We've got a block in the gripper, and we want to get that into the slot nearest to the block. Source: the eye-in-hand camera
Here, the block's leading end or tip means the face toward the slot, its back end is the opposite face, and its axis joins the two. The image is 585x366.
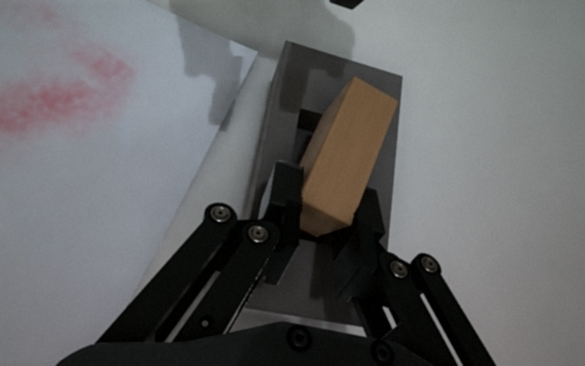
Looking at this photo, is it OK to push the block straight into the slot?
No. Twist the block 14° anticlockwise, as seen from its back end. Then guide it straight in.

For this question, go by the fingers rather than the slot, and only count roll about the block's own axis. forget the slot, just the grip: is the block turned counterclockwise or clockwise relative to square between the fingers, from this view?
clockwise

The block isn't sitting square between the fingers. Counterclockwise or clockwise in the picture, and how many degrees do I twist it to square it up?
Counterclockwise, 12°

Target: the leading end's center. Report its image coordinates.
(320, 173)

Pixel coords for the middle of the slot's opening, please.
(317, 174)

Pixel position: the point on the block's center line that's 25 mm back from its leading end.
(346, 150)

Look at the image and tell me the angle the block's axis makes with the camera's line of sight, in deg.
25°

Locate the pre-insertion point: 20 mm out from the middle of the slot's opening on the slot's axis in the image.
(336, 157)

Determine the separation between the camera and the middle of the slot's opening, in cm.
13.3 cm

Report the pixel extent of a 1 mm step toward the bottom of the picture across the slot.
2.6

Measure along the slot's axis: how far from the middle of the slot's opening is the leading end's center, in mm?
1.2 mm

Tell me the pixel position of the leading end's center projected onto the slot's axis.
(318, 173)
